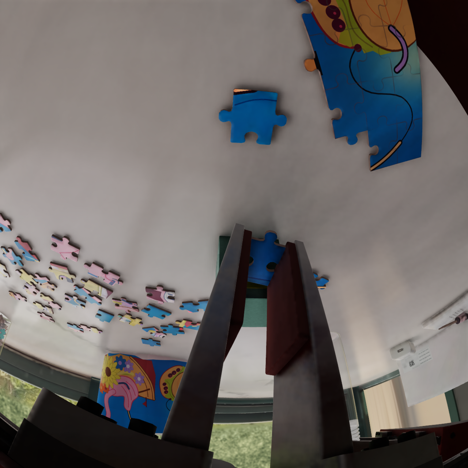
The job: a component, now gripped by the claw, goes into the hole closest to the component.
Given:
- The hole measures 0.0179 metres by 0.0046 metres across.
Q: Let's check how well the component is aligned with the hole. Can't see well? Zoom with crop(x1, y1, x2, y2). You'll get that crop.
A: crop(210, 210, 310, 310)
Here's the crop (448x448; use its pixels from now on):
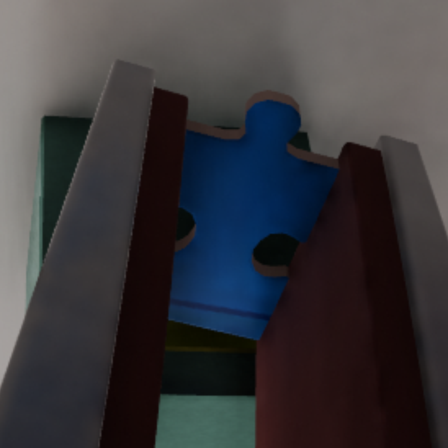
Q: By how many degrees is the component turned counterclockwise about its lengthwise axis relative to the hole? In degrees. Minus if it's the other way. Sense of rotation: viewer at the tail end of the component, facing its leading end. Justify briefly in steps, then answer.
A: Across its leading end, its midline runs from (111, 300) to (266, 337)
Matched to the hole, that would run from (111, 309) to (265, 328)
So it's rolled about 9° clockwise
Answer: -9
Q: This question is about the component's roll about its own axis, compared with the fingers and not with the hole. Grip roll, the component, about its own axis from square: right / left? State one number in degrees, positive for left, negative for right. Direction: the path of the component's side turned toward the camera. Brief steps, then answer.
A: Across its leading end, its midline runs from (111, 300) to (266, 337)
Square in the fingers, that would run from (112, 299) to (267, 338)
So it's rolled about 1° right
Answer: -1
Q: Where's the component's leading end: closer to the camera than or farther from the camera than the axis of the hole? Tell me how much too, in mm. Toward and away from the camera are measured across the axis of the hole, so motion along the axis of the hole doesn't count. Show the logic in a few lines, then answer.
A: Leading end at (190, 319), hole at (189, 326)
Gap along the axis ≈ 3.8 mm
Pushed straight in, it lands at (183, 341)
Its miss has a component of 16.2 px closer to the camera
Scale that way ≈ 8.53 px/mm
Offset = 16.2 / 8.53 = 1.9 mm
Answer: Closer, 1.9 mm
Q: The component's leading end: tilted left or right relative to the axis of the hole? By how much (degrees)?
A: Left, 4°
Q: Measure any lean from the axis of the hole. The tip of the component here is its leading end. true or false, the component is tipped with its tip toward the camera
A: true
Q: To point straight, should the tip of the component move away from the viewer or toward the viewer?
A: away
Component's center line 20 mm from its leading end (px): (261, 146)
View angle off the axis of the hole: 36°
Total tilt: 13°
